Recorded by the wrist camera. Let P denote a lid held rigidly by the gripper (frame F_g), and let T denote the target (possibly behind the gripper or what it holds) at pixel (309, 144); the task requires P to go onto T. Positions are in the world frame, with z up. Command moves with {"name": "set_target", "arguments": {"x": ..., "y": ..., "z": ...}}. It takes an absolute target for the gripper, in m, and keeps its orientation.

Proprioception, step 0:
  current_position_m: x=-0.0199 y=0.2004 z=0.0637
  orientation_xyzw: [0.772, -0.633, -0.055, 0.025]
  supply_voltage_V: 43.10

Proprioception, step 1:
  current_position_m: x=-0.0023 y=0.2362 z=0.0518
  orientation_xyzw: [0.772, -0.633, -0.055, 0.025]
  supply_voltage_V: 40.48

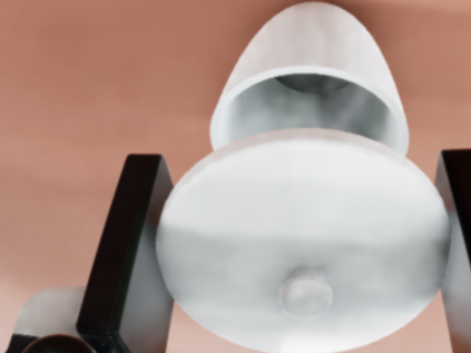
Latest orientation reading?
[0.772, -0.633, -0.055, 0.025]
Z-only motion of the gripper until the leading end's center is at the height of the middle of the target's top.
{"name": "set_target", "arguments": {"x": -0.0023, "y": 0.2362, "z": 0.0224}}
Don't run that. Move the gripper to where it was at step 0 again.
{"name": "set_target", "arguments": {"x": -0.0199, "y": 0.2004, "z": 0.0637}}
